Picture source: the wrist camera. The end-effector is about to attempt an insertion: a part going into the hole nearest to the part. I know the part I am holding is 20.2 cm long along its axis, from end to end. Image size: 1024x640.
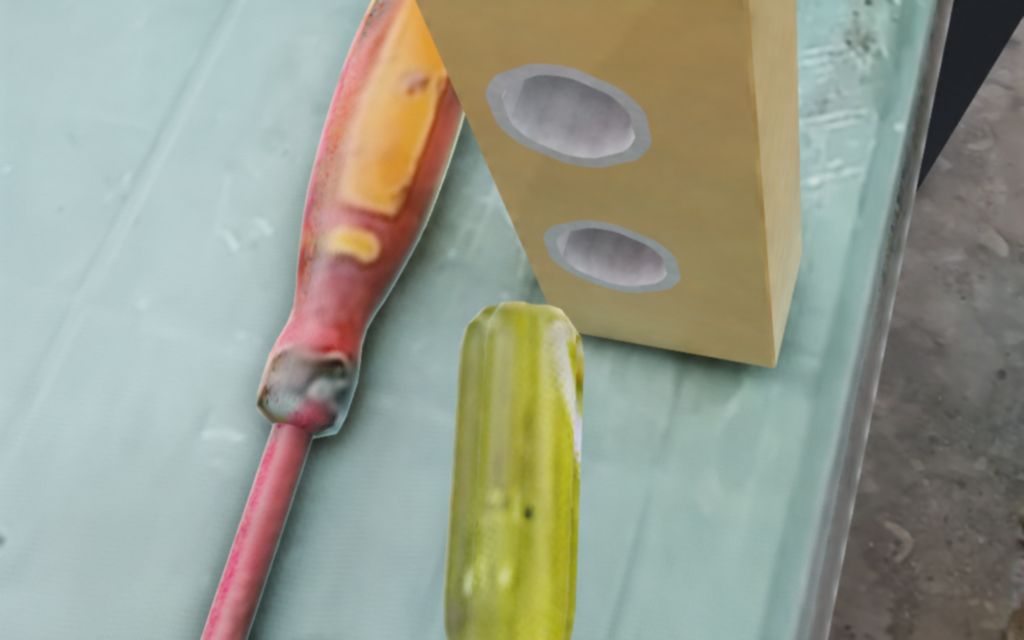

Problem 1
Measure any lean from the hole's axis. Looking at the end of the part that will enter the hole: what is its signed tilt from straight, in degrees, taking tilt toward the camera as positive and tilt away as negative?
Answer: 5°
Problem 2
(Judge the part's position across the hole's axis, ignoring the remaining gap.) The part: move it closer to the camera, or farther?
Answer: Closer
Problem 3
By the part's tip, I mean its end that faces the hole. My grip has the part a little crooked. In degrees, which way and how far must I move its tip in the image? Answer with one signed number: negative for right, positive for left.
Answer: -15°
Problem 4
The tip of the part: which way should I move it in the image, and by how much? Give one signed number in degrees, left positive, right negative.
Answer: -15°
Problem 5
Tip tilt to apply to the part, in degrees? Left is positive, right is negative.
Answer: -15°
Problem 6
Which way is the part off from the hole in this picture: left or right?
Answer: right
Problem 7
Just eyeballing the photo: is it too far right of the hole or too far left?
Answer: It's too far right.
